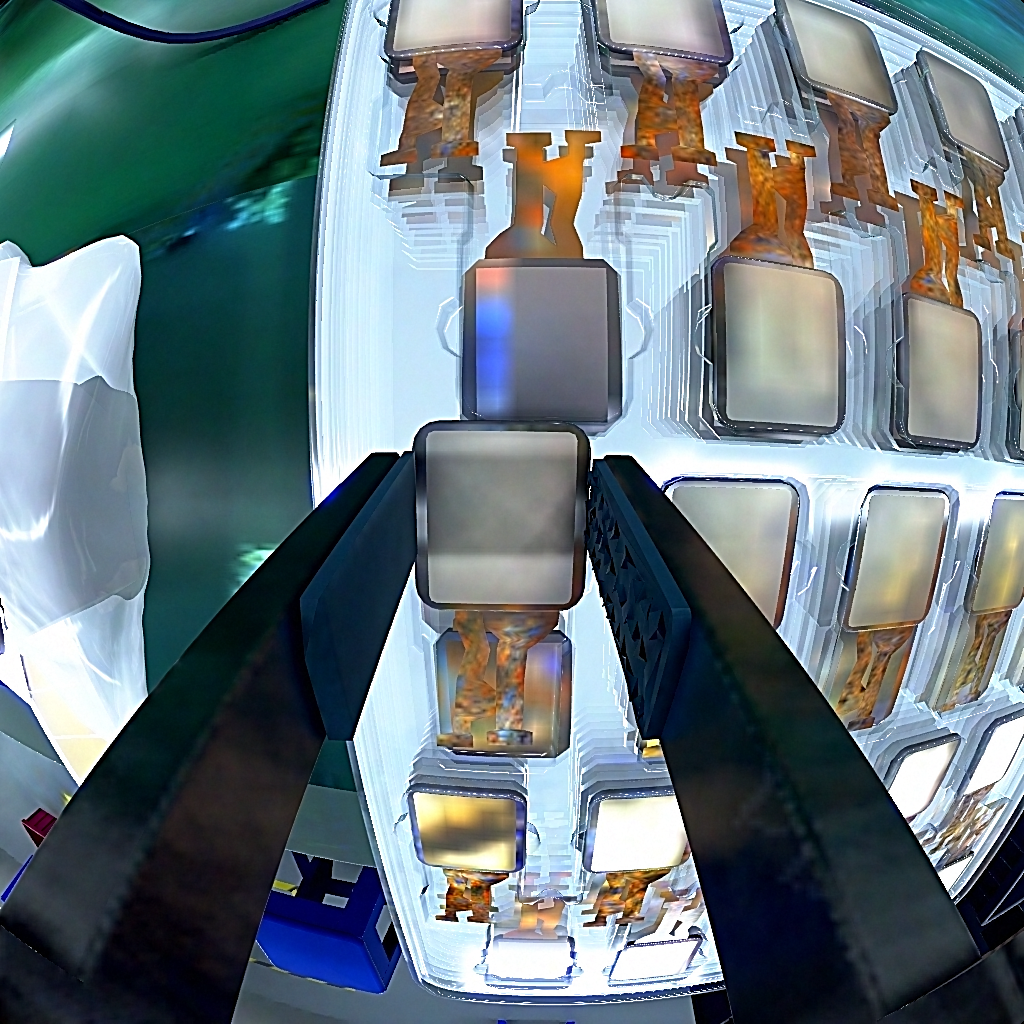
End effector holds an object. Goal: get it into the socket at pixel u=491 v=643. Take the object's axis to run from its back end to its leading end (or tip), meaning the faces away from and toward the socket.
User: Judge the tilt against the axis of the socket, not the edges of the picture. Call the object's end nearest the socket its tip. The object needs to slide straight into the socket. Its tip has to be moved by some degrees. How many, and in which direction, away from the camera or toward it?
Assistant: 2 degrees, toward the camera.
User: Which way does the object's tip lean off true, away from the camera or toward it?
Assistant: Away
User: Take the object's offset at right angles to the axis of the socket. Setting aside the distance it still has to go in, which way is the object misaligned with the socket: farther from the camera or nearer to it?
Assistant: Nearer
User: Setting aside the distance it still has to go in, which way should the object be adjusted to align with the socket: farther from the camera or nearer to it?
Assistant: Farther
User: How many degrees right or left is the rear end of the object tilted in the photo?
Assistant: 4° right.
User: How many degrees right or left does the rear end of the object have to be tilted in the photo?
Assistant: 4° left.
